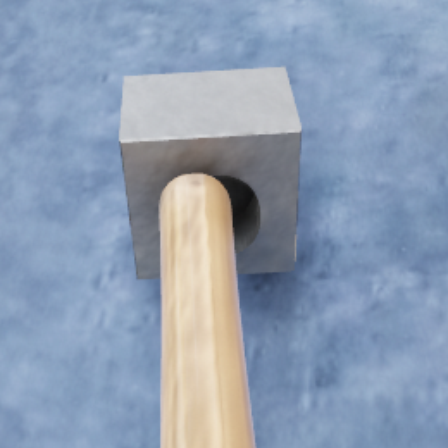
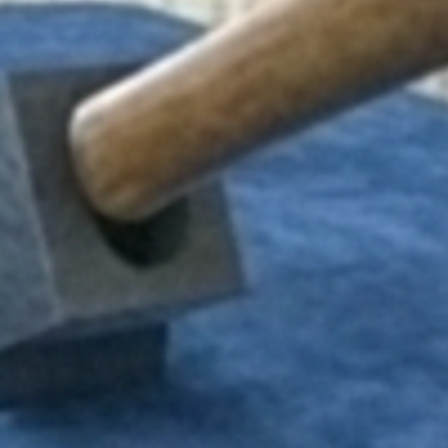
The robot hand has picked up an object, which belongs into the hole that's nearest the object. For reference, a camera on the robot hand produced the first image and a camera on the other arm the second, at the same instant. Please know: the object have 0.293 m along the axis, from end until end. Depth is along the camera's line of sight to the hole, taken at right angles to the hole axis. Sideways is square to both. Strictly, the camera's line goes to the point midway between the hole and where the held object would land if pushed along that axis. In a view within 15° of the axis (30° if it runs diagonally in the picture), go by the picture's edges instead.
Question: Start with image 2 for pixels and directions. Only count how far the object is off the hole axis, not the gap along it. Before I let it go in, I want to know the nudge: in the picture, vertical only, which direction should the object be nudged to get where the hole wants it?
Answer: Down
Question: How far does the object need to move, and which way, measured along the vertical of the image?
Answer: 8.8 mm toward the bottom
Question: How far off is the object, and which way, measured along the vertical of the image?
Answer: 8.8 mm toward the top
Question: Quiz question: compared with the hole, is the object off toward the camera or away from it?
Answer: Toward it
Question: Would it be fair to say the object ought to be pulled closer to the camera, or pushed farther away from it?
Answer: pushed
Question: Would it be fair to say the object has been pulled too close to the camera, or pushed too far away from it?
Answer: pulled
